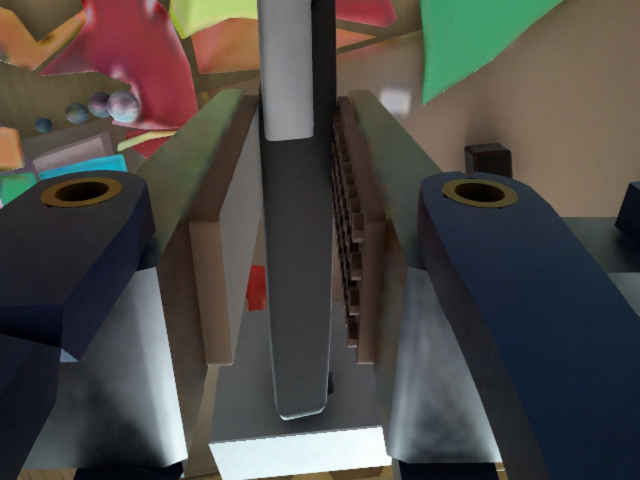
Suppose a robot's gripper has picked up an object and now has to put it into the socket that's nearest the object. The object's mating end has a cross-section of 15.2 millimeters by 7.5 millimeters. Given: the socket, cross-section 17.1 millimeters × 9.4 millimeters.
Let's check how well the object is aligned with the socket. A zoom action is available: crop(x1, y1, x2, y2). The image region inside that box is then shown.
crop(180, 270, 390, 480)
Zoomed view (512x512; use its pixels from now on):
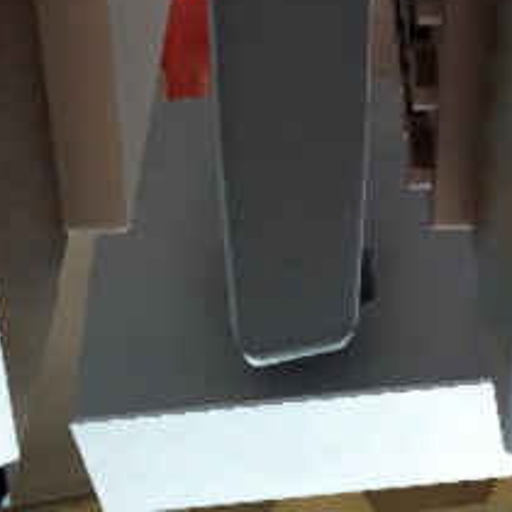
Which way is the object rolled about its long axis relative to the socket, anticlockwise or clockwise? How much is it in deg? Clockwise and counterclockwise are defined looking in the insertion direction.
10 degrees anticlockwise
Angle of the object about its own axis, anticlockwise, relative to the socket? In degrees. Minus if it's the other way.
10
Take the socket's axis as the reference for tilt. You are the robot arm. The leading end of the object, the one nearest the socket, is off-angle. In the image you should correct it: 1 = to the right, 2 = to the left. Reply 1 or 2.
1
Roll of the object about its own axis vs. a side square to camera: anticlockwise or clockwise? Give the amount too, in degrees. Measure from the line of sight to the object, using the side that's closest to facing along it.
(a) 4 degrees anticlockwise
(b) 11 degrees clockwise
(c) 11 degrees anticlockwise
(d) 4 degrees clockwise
c
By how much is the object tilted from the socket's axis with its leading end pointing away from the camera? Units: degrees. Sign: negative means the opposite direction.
2
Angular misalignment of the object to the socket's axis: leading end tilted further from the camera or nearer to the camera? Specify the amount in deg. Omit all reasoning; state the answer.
2 degrees further
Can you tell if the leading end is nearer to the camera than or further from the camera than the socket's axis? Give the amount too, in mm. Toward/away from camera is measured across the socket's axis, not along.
9.9 mm nearer
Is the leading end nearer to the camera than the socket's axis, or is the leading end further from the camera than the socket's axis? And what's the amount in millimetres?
9.9 mm nearer
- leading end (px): [294, 336]
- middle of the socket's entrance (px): [311, 279]
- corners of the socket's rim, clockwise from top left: [246, 256], [372, 244], [378, 302], [246, 316]
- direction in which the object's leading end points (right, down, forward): [-0.02, 0.79, 0.62]
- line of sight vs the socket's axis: 37 degrees
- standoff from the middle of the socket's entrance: 2.7 mm
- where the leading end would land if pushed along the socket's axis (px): [296, 348]
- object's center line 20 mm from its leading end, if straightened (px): [276, 233]
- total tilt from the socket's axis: 6 degrees
